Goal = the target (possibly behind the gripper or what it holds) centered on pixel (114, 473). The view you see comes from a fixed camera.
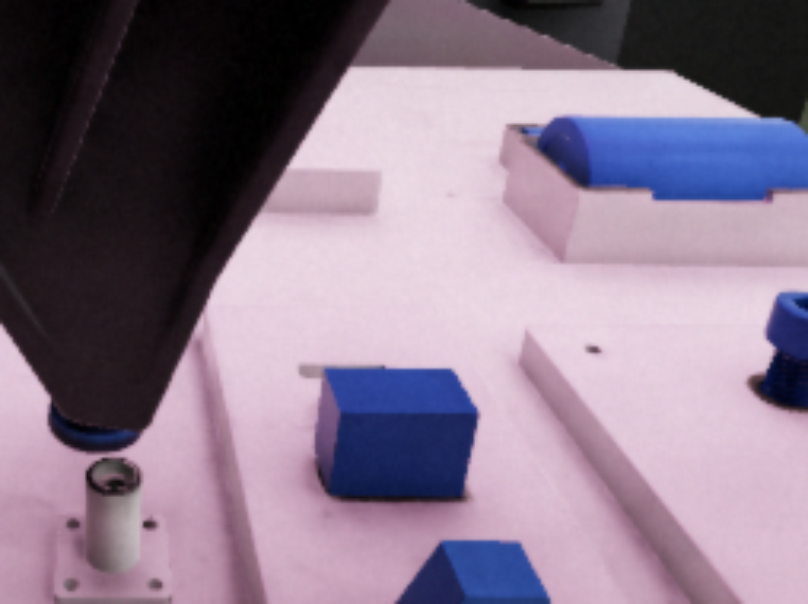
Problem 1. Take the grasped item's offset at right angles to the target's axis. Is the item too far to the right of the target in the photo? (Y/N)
N

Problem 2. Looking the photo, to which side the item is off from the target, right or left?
Left

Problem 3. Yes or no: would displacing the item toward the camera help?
Yes
